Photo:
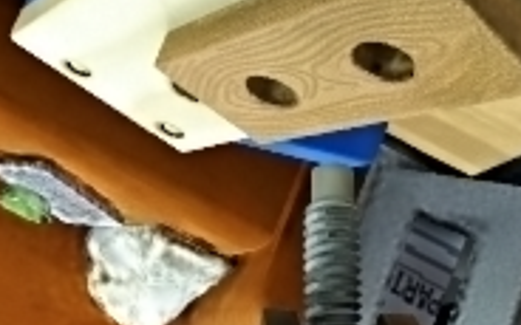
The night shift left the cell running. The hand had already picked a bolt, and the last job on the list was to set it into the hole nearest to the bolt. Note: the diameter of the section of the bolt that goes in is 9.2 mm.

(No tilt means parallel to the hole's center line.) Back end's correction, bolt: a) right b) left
b
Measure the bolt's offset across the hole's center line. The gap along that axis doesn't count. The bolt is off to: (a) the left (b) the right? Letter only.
a
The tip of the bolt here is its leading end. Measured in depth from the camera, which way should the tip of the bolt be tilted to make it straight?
Toward the camera
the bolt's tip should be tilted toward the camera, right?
yes
